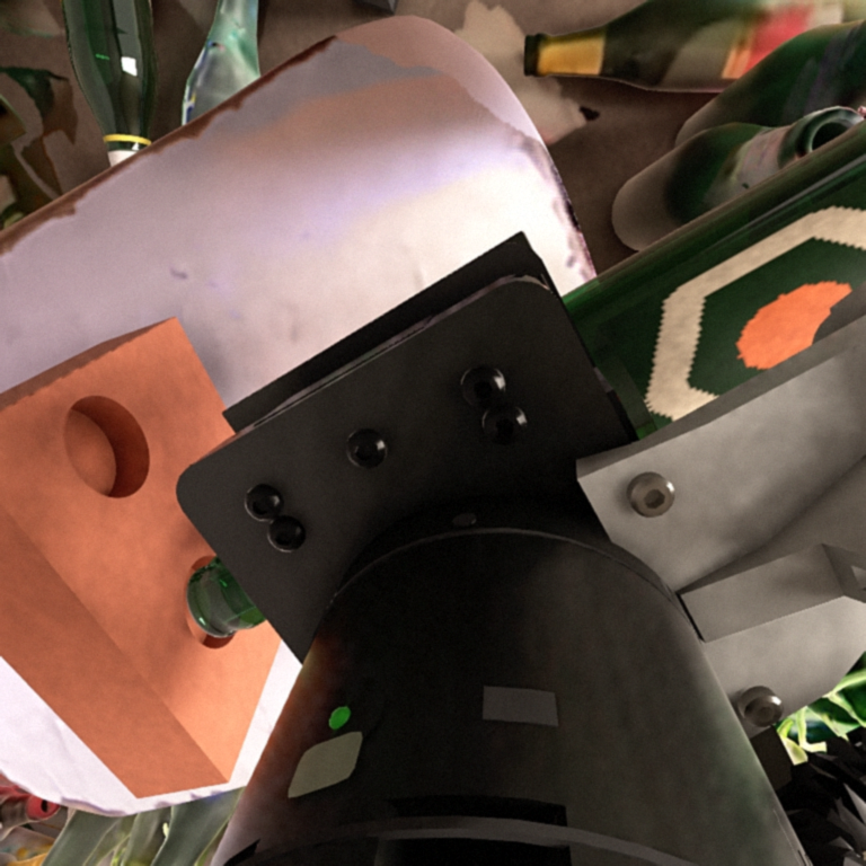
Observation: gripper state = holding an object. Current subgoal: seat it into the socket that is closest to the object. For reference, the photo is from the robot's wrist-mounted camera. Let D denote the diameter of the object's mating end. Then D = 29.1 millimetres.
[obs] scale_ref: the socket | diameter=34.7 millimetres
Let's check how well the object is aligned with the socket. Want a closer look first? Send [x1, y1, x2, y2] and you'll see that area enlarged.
[60, 500, 290, 730]
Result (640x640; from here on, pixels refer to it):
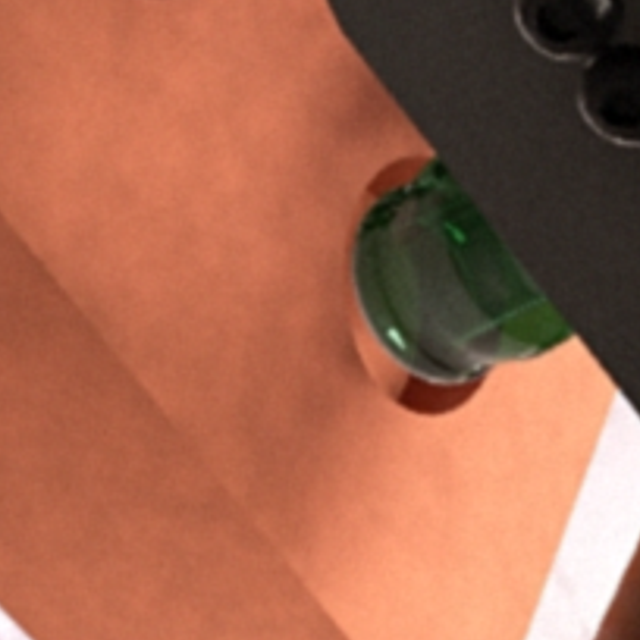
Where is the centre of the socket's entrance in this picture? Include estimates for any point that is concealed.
[430, 281]
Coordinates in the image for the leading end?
[421, 290]
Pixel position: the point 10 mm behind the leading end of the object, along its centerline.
[483, 256]
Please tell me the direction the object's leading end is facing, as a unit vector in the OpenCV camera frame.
[-0.86, 0.48, 0.14]
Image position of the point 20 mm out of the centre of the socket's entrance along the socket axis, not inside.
[560, 249]
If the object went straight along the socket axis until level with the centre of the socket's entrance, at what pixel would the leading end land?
[384, 299]
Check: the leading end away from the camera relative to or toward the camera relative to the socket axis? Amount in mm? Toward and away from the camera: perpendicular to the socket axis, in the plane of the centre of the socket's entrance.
Toward, 10.0 mm
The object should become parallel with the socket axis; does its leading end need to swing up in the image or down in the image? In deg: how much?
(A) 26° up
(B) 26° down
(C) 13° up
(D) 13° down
C
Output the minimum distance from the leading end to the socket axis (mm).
10.0 mm
